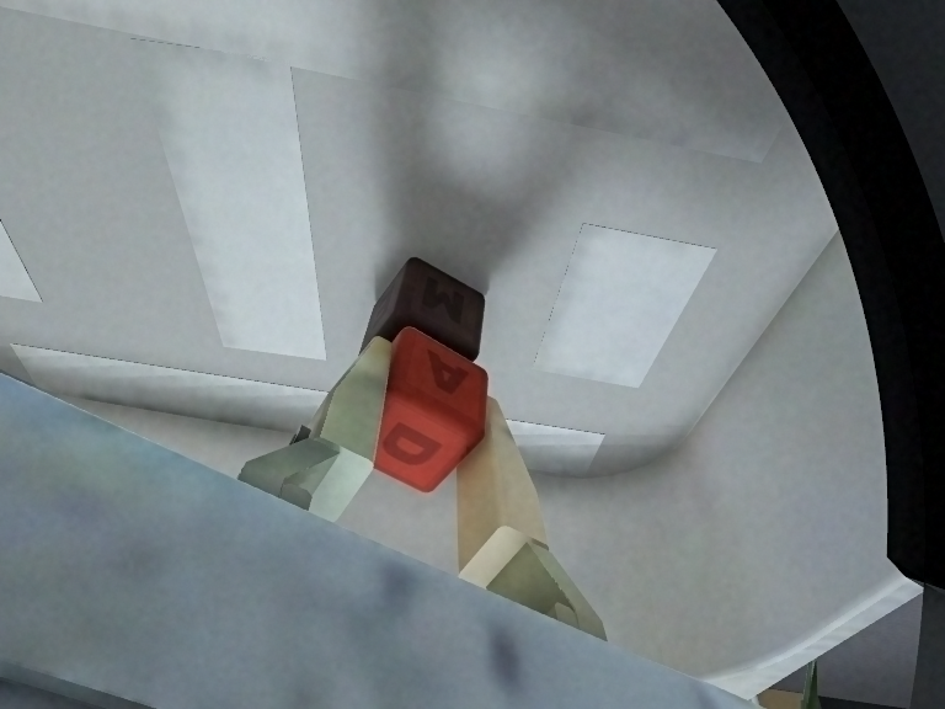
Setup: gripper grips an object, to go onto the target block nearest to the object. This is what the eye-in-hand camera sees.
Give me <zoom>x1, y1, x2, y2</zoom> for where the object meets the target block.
<zoom>300, 280, 550, 530</zoom>
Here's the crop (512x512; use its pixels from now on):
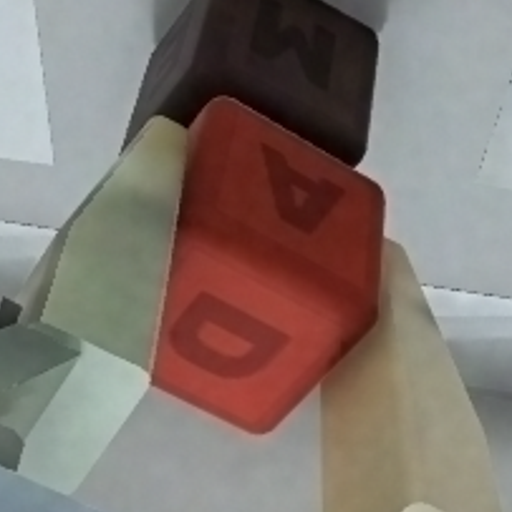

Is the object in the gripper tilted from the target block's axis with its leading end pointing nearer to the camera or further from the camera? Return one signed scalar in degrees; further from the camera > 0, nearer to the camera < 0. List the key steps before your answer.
If it were straight, the object would be seen about 49° from end-on
It's seen about 38° from end-on
Its rear end leans 49 - 38 = 11° nearer to the camera, so its leading end points further from the camera
Answer: 11

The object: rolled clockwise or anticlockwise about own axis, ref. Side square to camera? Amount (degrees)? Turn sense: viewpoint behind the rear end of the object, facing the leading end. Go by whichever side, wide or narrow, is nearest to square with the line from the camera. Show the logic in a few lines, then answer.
Across its leading end, its midline runs from (169, 153) to (333, 245)
Square to the camera, that would run from (157, 181) to (348, 218)
So it's rolled about 23° clockwise
Answer: clockwise, 23°

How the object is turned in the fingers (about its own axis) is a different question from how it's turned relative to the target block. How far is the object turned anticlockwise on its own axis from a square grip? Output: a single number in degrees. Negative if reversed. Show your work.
Across its leading end, its midline runs from (169, 153) to (333, 245)
Square in the fingers, that would run from (168, 154) to (335, 243)
So it's rolled about 1° clockwise
Answer: -1
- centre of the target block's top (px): (236, 169)
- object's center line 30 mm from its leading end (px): (229, 321)
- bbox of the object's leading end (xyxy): [123, 85, 388, 301]
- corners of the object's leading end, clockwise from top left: (220, 85), (388, 184), (283, 301), (123, 215)
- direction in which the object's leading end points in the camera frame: [0.05, -0.58, 0.82]
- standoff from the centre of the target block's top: 6.3 mm
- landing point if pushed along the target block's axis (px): (259, 173)
